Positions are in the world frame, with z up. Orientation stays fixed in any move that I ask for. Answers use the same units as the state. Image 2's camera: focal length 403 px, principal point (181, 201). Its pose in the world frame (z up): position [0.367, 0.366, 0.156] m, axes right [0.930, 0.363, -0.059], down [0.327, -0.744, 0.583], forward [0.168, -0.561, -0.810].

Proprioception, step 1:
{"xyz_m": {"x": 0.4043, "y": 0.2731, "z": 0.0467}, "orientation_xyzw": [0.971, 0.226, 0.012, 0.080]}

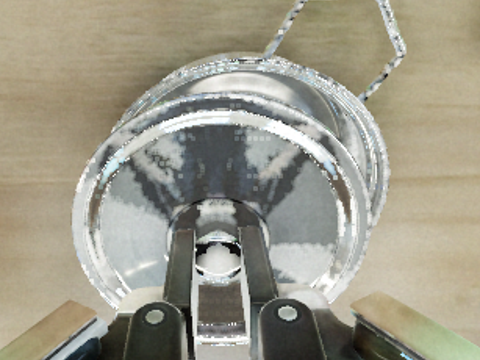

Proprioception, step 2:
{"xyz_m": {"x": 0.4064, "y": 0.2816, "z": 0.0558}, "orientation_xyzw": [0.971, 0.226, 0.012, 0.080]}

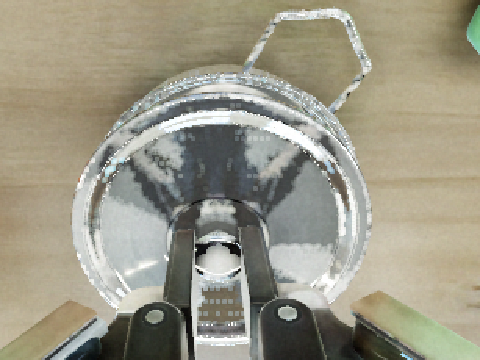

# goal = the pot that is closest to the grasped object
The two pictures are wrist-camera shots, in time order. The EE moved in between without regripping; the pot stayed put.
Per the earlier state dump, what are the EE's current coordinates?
{"x": 0.4064, "y": 0.2816, "z": 0.0558}

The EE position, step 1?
{"x": 0.4043, "y": 0.2731, "z": 0.0467}
